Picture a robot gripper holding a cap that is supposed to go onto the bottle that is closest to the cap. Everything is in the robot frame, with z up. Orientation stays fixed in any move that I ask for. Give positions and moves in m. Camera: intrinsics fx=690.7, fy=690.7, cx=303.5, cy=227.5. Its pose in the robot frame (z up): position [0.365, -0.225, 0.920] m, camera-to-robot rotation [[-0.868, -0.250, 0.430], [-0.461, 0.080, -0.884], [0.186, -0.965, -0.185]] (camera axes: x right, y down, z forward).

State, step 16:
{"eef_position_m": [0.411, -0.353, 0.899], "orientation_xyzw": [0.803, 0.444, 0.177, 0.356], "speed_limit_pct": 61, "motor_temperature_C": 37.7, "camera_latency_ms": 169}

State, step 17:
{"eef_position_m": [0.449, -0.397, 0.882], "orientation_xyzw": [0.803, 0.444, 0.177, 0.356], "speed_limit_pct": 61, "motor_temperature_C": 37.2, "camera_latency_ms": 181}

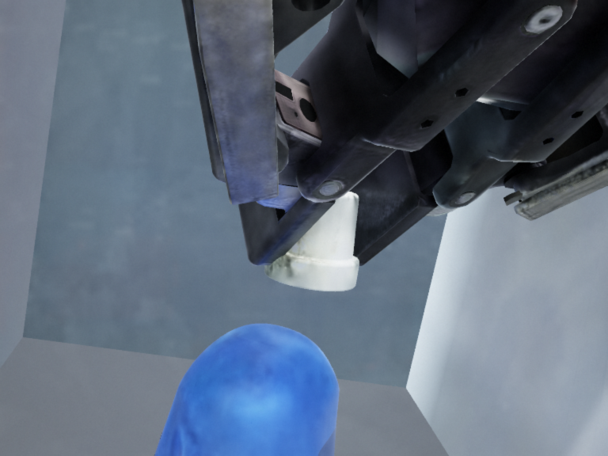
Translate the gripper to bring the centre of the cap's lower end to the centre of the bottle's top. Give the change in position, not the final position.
[0.003, 0.011, -0.014]
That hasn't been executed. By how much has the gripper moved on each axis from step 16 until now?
[0.038, -0.044, -0.017]
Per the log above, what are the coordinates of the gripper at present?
[0.449, -0.397, 0.882]
